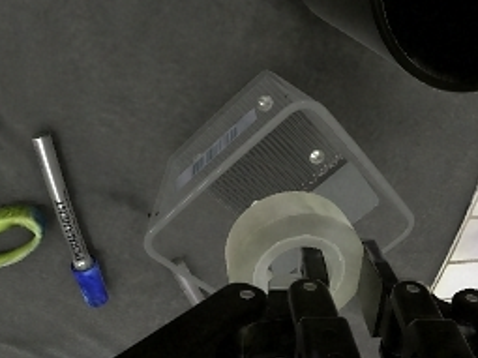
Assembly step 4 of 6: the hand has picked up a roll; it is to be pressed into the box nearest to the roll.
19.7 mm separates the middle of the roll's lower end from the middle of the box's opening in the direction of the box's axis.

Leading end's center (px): [292, 248]
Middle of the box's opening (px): [289, 236]
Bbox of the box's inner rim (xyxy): [143, 100, 414, 326]
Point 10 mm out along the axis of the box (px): [294, 250]
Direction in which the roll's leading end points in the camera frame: [-0.14, -0.45, 0.88]
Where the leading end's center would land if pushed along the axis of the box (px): [282, 219]

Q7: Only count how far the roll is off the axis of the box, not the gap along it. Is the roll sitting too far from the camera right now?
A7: No

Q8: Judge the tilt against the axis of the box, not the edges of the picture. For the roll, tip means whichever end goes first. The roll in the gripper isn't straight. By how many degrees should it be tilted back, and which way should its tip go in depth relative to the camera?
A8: 10°, tip toward the camera

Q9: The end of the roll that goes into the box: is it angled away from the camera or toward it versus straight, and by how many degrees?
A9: Away from the camera, 10°
